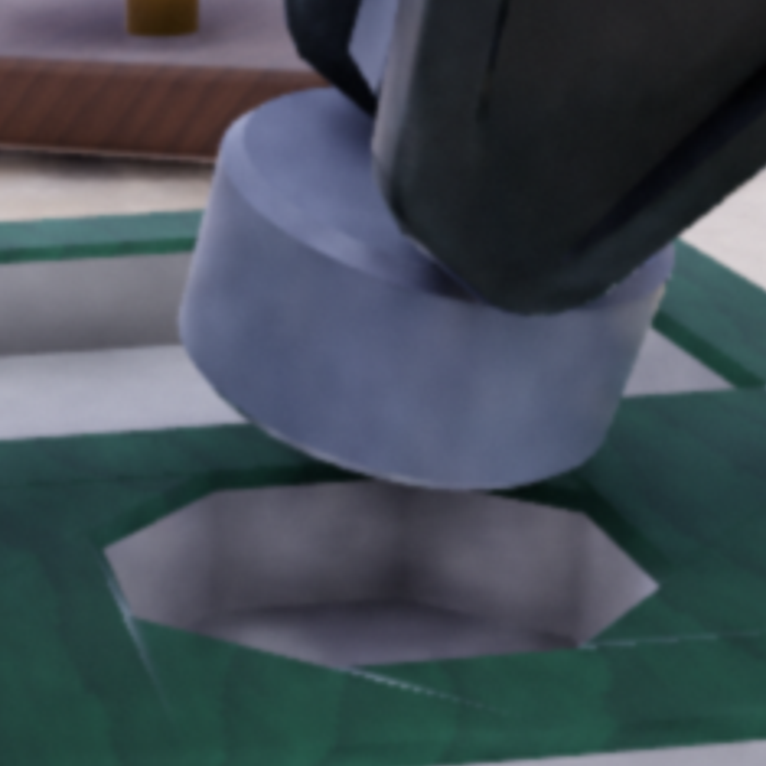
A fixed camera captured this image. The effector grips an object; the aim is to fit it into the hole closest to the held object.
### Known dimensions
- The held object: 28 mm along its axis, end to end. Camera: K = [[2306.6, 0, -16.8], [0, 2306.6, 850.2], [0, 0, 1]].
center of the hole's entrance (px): [374, 551]
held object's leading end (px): [389, 378]
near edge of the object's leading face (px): [373, 486]
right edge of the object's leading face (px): [603, 428]
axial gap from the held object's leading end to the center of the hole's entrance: 6.7 mm
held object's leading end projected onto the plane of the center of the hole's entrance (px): [383, 486]
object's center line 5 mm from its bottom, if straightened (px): [393, 294]
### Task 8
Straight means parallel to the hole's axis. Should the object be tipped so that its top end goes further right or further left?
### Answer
left
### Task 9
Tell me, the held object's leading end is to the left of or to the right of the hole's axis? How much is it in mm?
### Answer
0.4 mm right
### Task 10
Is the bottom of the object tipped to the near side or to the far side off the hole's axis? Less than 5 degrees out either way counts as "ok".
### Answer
far side
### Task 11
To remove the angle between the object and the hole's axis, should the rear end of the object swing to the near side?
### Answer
no
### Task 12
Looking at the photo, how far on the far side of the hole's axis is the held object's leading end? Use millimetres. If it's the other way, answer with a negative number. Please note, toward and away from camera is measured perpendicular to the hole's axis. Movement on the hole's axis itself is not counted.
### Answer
11.0
